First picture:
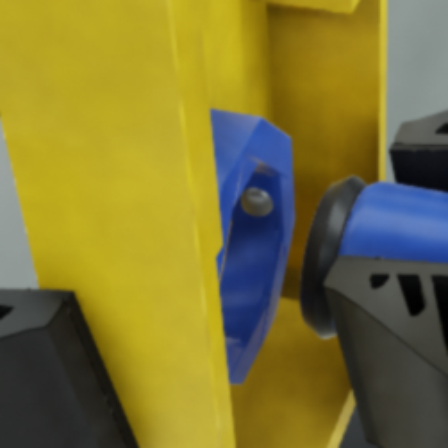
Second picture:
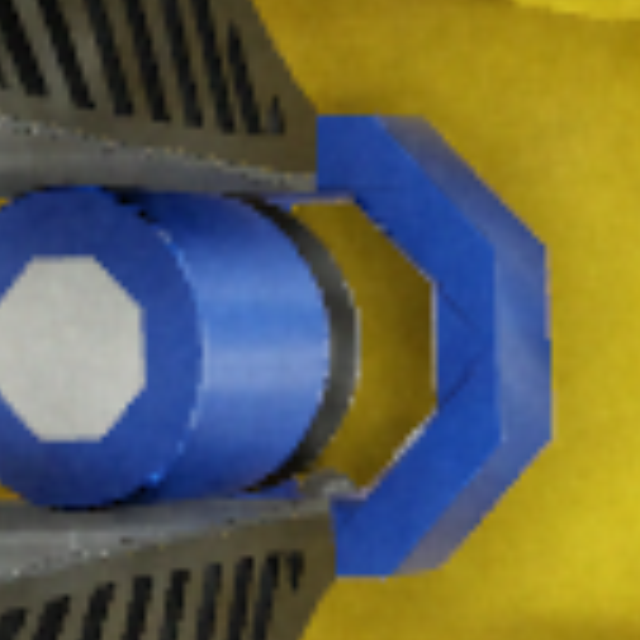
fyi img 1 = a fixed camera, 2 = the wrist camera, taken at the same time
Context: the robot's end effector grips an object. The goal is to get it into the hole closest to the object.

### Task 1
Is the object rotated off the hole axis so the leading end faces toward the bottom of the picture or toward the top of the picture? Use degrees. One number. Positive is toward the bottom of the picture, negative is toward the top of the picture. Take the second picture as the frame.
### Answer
1
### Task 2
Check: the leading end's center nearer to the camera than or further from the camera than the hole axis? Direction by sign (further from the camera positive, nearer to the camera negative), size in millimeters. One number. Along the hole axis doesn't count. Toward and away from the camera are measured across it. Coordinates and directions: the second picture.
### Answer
-3.4
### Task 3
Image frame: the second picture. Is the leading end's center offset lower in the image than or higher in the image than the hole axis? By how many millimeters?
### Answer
Higher, 0.4 mm
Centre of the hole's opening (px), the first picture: (252, 257)
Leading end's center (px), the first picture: (321, 254)
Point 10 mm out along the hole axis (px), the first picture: (321, 270)
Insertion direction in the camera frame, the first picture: [-0.95, -0.19, 0.24]
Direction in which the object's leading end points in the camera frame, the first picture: [-0.95, -0.21, 0.24]
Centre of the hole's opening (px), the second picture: (294, 346)
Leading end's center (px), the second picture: (249, 343)
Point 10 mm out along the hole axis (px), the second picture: (213, 351)
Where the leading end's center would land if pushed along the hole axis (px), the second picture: (331, 339)
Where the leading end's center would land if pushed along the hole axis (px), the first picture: (249, 241)
